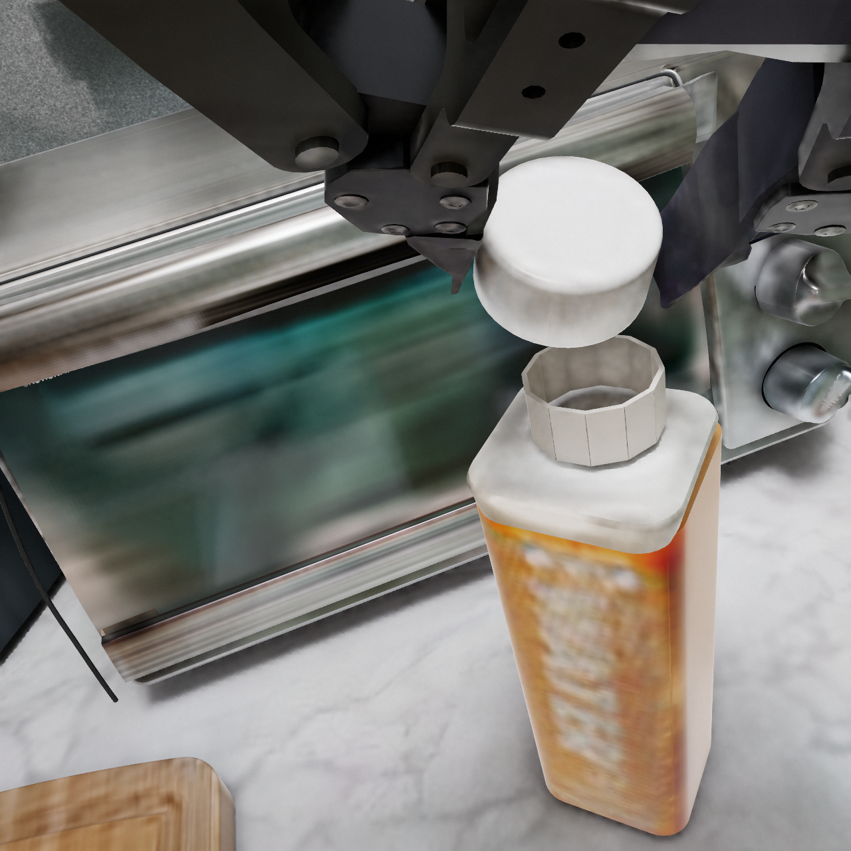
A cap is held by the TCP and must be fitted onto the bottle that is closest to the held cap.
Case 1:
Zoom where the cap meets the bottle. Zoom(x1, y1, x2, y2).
zoom(440, 110, 820, 490)
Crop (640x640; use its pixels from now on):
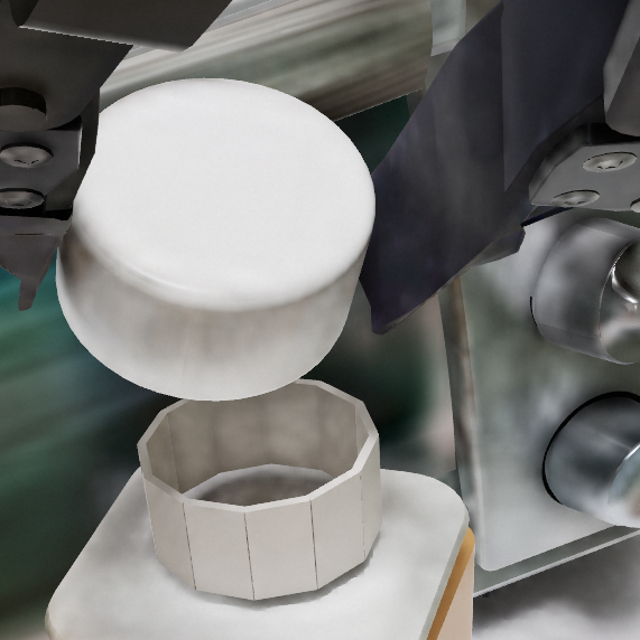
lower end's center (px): x=200, y=287
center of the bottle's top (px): x=254, y=440
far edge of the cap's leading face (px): x=201, y=182
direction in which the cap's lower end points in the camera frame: [0.00, 0.51, 0.86]
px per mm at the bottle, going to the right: 6.6
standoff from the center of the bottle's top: 27.4 mm
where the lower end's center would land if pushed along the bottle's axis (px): x=219, y=442
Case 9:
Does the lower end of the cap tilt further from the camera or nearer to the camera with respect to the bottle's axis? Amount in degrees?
further, 21.5°
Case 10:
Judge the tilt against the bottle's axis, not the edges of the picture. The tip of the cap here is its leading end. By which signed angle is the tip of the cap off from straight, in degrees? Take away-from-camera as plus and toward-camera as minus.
+21.5°
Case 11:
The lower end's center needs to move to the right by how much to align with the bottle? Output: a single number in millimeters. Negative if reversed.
5.4
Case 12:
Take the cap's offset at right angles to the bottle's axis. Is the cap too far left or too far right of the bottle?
left
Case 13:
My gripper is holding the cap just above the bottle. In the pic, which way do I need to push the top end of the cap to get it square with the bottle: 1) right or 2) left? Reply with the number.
2
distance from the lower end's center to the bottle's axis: 5.4 mm
